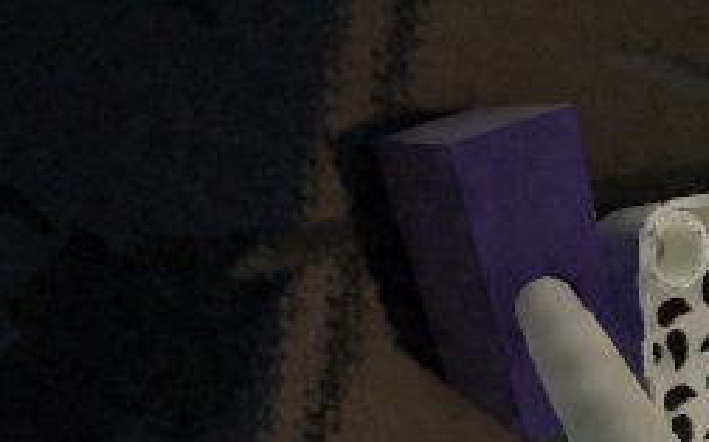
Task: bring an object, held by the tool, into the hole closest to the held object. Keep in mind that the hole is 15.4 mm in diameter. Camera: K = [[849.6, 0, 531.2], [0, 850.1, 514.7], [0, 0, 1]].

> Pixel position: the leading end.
(544, 305)

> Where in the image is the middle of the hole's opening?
(550, 309)

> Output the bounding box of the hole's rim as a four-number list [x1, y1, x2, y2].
[519, 273, 581, 343]

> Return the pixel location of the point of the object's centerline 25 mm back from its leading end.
(572, 355)

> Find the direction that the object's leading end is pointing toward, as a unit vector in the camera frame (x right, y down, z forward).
[-0.19, -0.56, 0.80]

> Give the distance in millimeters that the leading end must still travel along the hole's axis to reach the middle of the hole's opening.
12.2 mm

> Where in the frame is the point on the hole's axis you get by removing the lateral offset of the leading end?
(575, 319)

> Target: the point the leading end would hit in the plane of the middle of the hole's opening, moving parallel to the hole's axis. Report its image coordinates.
(520, 295)

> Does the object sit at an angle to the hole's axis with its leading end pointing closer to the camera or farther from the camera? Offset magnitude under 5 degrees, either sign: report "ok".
Farther

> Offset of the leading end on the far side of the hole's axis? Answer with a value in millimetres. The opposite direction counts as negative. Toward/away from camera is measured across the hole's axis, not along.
-8.2

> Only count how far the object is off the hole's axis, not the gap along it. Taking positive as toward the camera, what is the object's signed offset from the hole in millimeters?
+8.2 mm

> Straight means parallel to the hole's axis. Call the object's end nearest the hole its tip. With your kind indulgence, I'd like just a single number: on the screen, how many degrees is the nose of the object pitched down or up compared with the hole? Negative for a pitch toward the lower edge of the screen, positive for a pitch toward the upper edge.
+15°

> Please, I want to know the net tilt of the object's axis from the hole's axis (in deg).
17
